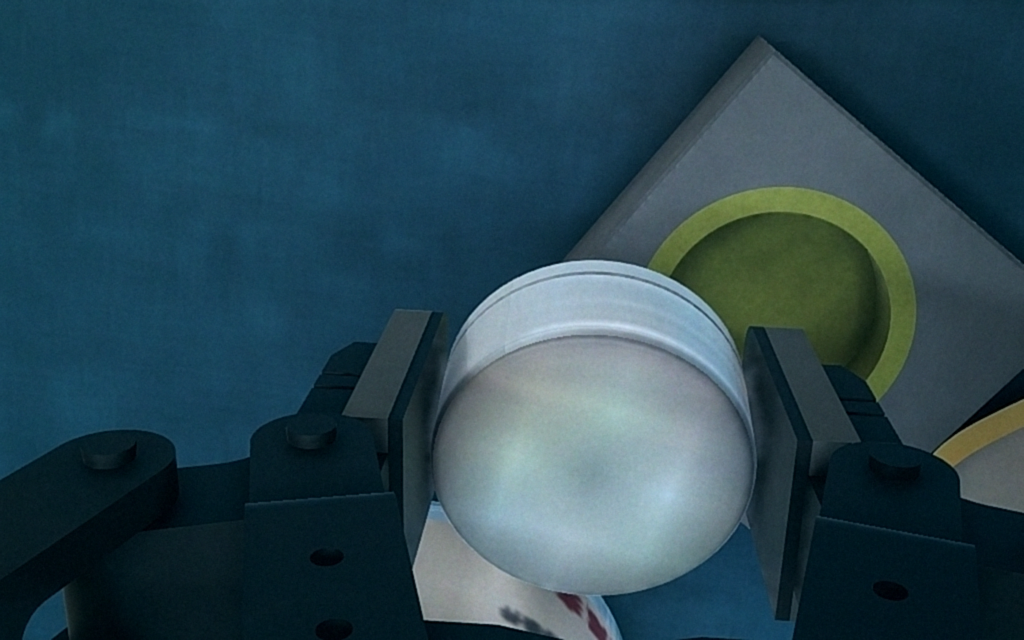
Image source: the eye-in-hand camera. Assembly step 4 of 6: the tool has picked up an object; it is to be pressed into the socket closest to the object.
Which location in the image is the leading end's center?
(593, 393)
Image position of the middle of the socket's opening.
(773, 322)
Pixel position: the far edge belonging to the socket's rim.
(791, 423)
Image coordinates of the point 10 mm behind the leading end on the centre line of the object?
(592, 435)
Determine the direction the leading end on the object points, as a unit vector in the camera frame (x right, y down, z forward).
[0.07, -0.48, 0.87]
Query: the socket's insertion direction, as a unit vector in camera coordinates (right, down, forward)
[0.07, -0.36, 0.93]
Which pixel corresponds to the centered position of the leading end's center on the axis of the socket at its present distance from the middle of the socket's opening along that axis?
(828, 461)
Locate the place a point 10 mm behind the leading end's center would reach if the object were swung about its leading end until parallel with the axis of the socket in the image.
(592, 426)
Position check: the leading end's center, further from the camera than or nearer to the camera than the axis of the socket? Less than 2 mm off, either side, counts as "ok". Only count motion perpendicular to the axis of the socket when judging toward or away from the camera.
nearer
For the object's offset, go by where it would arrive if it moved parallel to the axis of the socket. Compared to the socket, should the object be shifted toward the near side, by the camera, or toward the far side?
Toward the far side, 16.7 mm.
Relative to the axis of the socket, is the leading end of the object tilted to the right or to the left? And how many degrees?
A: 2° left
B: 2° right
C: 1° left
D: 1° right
B
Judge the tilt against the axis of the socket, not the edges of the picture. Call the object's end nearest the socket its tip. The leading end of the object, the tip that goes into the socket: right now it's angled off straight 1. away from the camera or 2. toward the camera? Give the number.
2
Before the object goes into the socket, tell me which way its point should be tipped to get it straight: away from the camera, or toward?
Away
